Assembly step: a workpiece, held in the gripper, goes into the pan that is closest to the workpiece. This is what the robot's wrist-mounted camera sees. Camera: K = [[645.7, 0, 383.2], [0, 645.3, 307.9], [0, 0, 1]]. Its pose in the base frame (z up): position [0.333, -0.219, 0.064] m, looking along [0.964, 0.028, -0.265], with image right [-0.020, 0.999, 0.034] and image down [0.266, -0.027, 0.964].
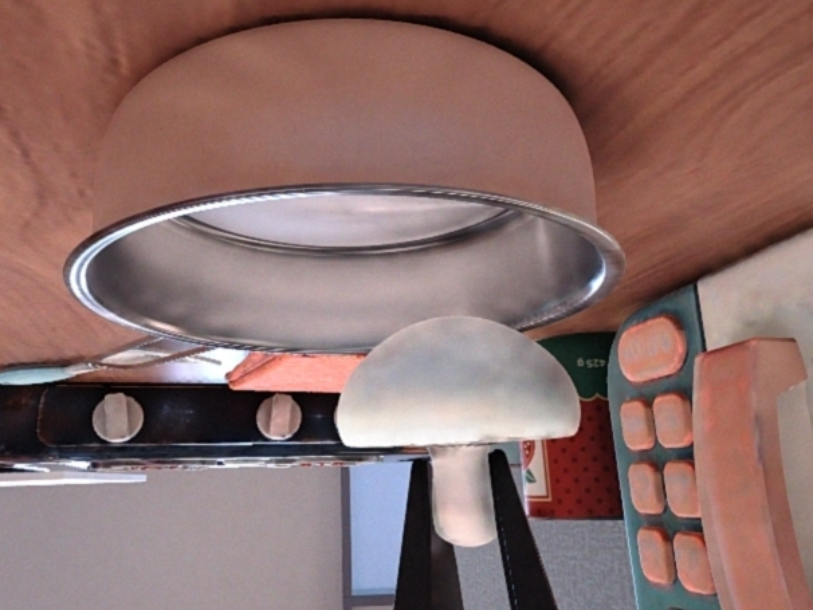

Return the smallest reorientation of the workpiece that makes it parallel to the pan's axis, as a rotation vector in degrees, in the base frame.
[1, -5, 0]
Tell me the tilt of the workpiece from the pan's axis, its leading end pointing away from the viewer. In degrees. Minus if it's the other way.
-5.1
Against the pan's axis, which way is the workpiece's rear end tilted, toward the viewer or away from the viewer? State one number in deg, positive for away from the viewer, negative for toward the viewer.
5.1
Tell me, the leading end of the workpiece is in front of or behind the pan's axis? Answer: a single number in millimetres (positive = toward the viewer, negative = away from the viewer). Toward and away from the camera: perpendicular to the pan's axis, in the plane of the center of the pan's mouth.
-4.7
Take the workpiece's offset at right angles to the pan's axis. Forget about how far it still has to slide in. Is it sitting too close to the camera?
No
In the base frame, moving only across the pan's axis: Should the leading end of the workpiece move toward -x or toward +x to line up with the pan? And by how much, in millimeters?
3.6 mm -x
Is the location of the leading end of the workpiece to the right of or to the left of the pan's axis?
Right
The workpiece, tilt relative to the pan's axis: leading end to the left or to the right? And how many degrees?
0.7° left
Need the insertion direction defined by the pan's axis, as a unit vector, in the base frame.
[0.00, 0.00, -1.00]
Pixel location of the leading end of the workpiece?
(449, 317)
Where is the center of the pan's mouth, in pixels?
(350, 303)
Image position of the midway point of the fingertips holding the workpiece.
(465, 463)
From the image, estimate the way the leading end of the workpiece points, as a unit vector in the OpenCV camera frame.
[-0.05, -0.98, 0.18]
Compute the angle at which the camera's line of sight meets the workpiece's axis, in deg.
80.8
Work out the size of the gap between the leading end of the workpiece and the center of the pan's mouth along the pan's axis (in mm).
2.3
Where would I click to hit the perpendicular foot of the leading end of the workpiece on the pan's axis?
(350, 315)
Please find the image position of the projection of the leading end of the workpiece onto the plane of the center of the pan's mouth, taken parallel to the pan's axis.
(448, 305)
